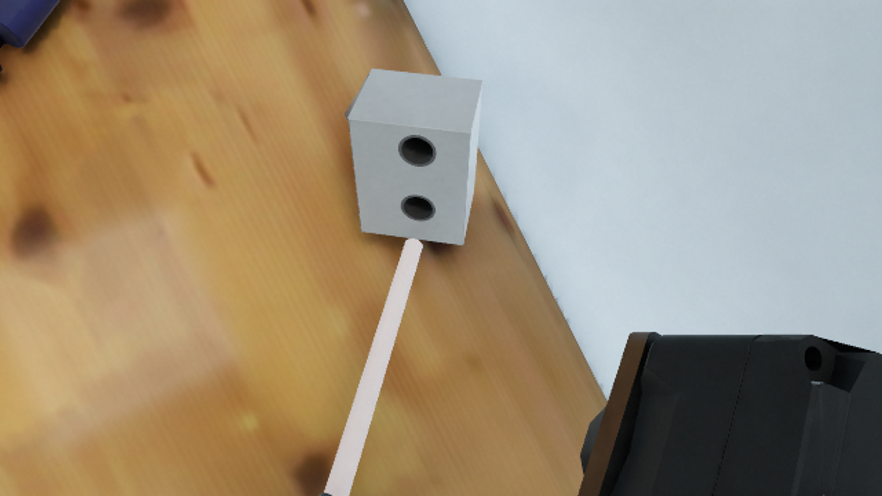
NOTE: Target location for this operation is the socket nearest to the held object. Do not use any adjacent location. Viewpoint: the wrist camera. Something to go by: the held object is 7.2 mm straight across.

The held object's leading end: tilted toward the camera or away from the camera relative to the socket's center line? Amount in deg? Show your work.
Leading end at (414, 243)
50 mm back along its center line: (380, 350)
If it were straight, that would be at (385, 348)
The difference has a component of 4.1 px away from the camera
At about 1.54 px/mm, that's 4.1 / 1.54 = 2.7 mm
Its rear end leans asin(2.7 / 50) = 3° that way, so its leading end points toward the camera
=> Toward, 3°

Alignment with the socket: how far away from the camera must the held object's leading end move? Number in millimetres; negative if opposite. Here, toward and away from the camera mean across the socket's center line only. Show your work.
Leading end at (414, 243), socket at (418, 208)
Gap along the axis ≈ 27.6 mm
Pushed straight in, it lands at (426, 198)
Its miss has a component of 11.9 px toward the camera
Scale that way ≈ 1.65 px/mm
Offset = 11.9 / 1.65 = 7.2 mm
=> 7.2

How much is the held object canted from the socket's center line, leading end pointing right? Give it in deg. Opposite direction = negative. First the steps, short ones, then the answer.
Leading end at (414, 243)
50 mm back along its center line: (380, 350)
If it were straight, that would be at (385, 348)
The difference has a component of 3.2 px left
At about 2.91 px/mm, that's 3.2 / 2.91 = 1.1 mm
Its rear end leans asin(1.1 / 50) = 1° that way, so its leading end points right
=> 1

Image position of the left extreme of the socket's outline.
(403, 204)

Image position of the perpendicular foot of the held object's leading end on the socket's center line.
(404, 253)
